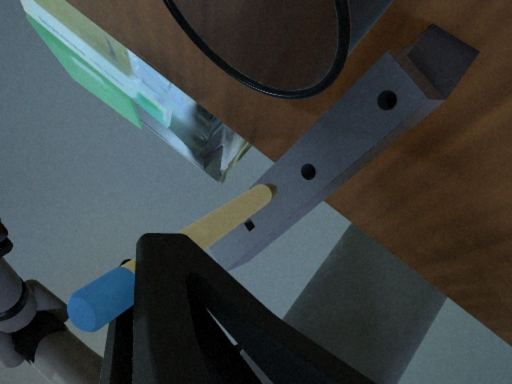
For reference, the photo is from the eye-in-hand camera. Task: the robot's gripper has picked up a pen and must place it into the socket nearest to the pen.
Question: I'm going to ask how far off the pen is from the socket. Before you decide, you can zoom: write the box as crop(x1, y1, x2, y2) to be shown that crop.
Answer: crop(210, 100, 360, 250)
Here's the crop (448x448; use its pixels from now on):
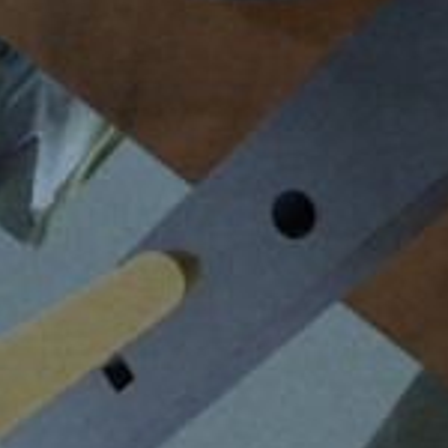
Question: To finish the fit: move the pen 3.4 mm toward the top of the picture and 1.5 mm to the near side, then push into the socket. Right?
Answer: No. Swing the pen's rear end 8° toward the top of the picture and 13° to the far side, pivoting on its leading end. Then make that move, and guide it straight in.
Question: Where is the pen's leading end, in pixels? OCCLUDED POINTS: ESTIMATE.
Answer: x=196, y=259
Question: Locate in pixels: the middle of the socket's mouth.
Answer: x=293, y=214
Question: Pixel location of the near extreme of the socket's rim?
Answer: x=314, y=209
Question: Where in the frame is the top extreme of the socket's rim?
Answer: x=287, y=189
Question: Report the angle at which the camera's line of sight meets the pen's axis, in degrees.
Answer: 25
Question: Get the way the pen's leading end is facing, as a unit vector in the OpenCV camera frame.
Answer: [0.40, -0.25, 0.88]
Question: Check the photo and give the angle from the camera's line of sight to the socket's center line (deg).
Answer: 32
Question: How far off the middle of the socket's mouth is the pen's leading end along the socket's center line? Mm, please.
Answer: 28.1 mm
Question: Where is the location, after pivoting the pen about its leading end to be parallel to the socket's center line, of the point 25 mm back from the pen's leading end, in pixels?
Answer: x=91, y=285
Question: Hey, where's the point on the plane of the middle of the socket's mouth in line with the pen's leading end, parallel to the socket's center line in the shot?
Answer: x=290, y=235
